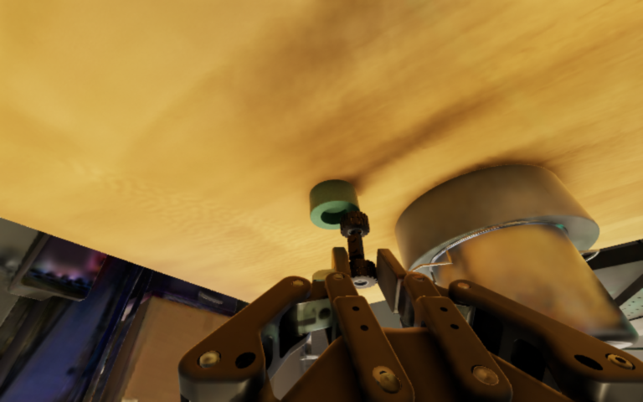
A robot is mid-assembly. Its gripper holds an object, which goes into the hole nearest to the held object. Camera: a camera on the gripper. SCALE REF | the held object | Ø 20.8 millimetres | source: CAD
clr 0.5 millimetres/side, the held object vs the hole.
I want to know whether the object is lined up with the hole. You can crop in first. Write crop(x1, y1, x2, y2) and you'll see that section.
crop(290, 190, 420, 320)
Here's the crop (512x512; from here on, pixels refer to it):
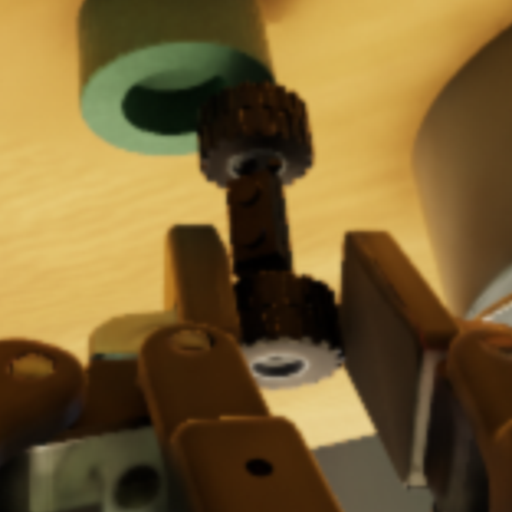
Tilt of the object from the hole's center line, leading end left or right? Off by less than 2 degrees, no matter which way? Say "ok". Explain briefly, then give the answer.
Leading end at [251, 113]
30 mm back along its center line: [267, 259]
If it were straight, that would be at [275, 260]
The difference has a component of 8.5 px left
At about 5.97 px/mm, that's 8.5 / 5.97 = 1.4 mm
Its tail end leans asin(1.4 / 30) = 3° that way, so its leading end points right
Final answer: Right
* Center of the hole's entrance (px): [178, 103]
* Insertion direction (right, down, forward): [-0.06, -0.78, 0.62]
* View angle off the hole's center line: 55 degrees
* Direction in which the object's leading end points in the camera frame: [-0.01, -0.77, 0.64]
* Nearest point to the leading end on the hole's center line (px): [180, 122]
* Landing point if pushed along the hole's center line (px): [248, 94]
